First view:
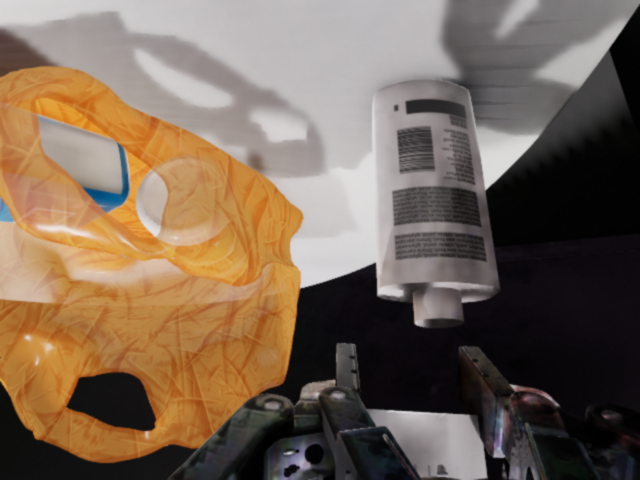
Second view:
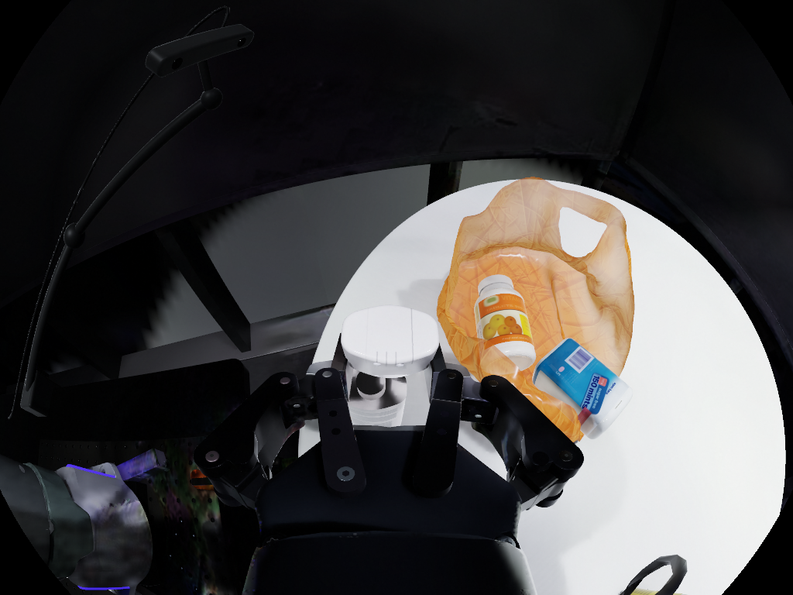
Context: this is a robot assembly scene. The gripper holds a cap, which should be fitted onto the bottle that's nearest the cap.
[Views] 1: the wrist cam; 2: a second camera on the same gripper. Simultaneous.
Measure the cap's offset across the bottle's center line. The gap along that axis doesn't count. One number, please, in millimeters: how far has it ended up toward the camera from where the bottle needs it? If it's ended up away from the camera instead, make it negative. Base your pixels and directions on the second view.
-5.1 mm
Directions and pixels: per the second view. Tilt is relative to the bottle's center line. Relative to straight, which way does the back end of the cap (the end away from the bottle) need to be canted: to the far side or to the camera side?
Far side
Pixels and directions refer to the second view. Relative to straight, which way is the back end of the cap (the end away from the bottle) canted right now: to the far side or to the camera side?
Camera side
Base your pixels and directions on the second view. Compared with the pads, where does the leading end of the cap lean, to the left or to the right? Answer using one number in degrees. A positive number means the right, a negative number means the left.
-1.2
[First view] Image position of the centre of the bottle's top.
(439, 323)
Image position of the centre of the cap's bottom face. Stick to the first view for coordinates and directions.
(411, 412)
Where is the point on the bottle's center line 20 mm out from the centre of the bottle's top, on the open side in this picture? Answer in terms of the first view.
(444, 379)
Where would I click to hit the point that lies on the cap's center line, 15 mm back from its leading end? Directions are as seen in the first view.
(413, 459)
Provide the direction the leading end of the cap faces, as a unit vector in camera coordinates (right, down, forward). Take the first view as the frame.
[0.05, -0.91, 0.42]
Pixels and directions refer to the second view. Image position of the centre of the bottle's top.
(370, 380)
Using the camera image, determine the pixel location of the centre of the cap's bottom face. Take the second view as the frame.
(389, 350)
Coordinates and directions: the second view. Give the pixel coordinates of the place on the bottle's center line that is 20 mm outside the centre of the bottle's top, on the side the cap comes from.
(368, 368)
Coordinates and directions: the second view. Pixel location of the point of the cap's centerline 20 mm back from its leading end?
(390, 332)
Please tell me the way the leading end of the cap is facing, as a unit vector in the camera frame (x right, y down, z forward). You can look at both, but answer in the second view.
[-0.05, 0.56, 0.83]
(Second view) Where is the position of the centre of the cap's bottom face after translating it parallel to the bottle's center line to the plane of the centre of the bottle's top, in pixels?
(388, 372)
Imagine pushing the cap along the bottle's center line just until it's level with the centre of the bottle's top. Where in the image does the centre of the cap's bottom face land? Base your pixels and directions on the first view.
(407, 325)
